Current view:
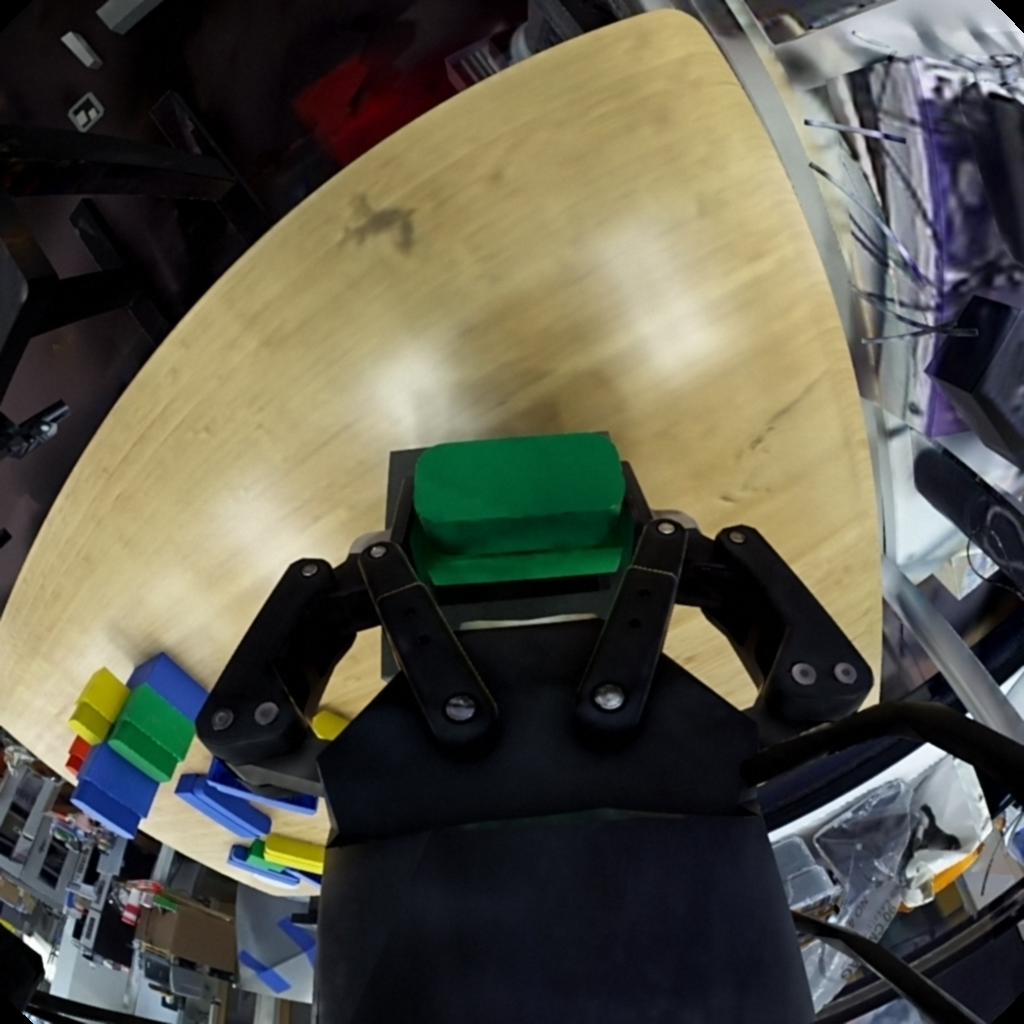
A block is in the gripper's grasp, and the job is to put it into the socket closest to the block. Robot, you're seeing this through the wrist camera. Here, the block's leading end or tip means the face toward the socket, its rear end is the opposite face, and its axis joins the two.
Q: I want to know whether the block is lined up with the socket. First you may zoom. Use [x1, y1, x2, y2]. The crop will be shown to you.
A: [360, 370, 680, 690]
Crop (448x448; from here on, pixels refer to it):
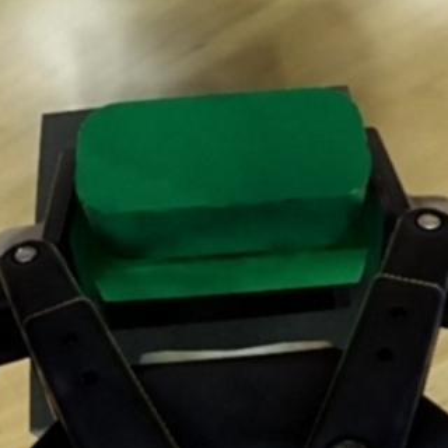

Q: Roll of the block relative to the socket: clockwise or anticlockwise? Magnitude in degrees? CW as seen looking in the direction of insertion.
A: Clockwise, 1°

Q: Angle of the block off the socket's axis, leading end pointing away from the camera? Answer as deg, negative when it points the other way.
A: 0

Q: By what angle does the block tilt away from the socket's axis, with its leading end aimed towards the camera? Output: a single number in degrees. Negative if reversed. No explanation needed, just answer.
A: 0

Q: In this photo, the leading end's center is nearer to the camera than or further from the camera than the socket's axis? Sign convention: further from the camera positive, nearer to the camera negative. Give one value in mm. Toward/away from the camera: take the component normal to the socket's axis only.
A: -0.5
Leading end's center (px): [227, 236]
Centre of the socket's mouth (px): [217, 258]
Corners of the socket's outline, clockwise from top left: [93, 212], [329, 190], [352, 307], [93, 331]
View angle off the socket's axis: 26°
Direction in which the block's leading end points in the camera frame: [0.05, 0.51, 0.86]
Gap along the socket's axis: 13.4 mm
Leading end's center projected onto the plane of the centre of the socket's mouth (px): [228, 259]
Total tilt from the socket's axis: 1°
